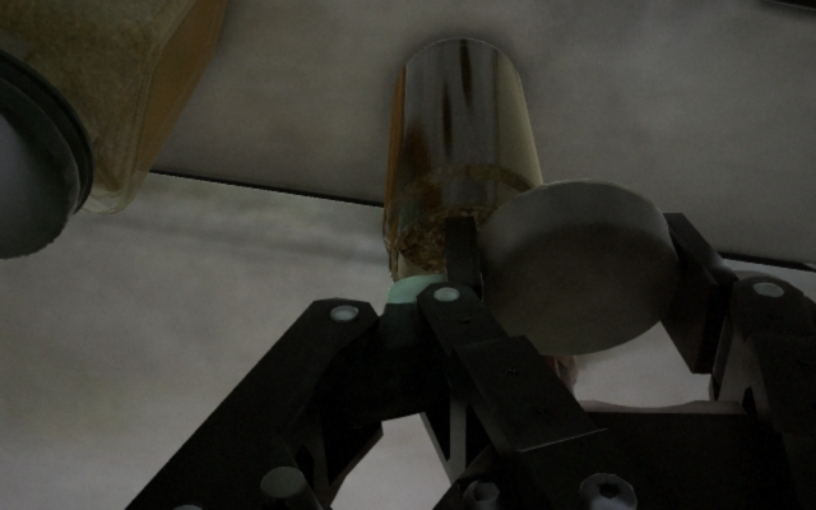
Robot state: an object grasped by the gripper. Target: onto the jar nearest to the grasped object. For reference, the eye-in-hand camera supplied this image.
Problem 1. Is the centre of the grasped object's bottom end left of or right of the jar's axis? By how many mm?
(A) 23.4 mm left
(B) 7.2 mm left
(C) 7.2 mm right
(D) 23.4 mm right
D

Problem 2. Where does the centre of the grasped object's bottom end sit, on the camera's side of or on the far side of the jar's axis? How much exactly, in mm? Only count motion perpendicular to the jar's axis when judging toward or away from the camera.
Camera's side, 2.2 mm

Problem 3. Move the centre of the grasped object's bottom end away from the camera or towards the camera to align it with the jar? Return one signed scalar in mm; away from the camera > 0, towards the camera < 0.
2.2

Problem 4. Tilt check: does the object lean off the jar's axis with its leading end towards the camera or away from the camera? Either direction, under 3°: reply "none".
Towards
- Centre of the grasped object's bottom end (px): (567, 253)
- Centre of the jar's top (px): (468, 266)
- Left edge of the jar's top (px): (390, 277)
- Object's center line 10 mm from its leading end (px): (574, 285)
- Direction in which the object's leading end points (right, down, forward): [0.01, -0.71, 0.70]
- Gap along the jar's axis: 2.9 mm
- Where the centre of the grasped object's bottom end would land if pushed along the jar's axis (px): (565, 245)
